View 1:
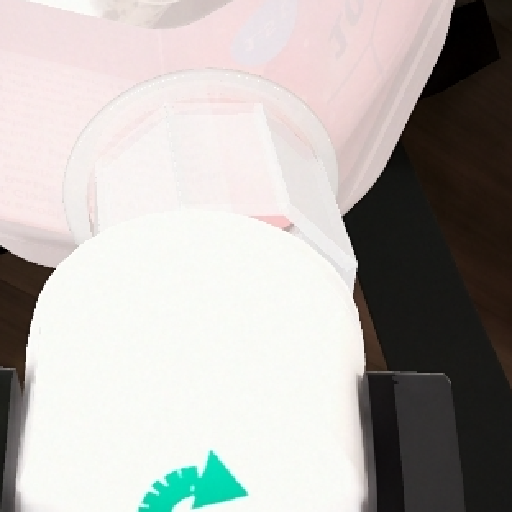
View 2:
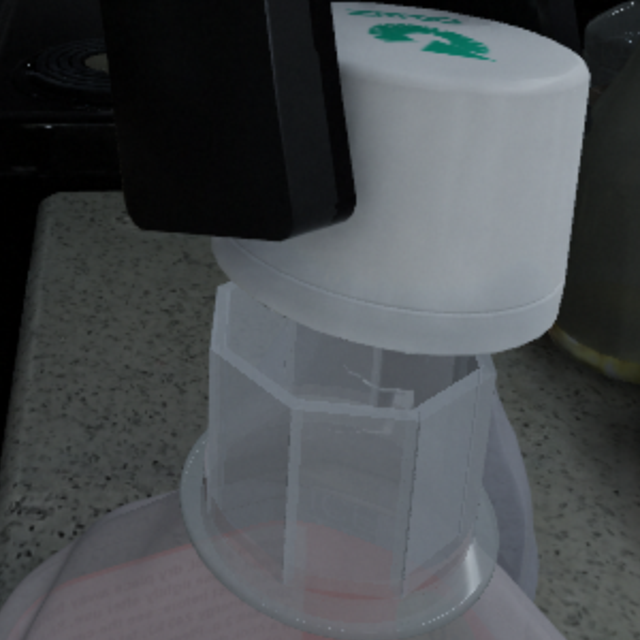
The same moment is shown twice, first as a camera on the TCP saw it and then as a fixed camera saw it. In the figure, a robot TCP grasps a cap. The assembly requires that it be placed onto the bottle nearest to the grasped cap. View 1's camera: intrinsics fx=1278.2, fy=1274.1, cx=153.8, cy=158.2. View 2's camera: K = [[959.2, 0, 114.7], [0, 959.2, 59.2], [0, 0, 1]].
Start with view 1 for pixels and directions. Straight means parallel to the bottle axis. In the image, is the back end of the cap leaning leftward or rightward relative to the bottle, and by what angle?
Leftward, 6°

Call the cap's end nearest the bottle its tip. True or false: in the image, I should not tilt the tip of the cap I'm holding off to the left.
False

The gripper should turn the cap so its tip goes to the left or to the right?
So the tip goes to the left.

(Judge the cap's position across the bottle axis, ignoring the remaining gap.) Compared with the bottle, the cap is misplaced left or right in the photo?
Left

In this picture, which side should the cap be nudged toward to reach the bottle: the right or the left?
It should be nudged toward the right.

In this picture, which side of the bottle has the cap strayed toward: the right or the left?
It has strayed toward the left.

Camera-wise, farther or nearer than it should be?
Nearer

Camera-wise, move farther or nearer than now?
Farther
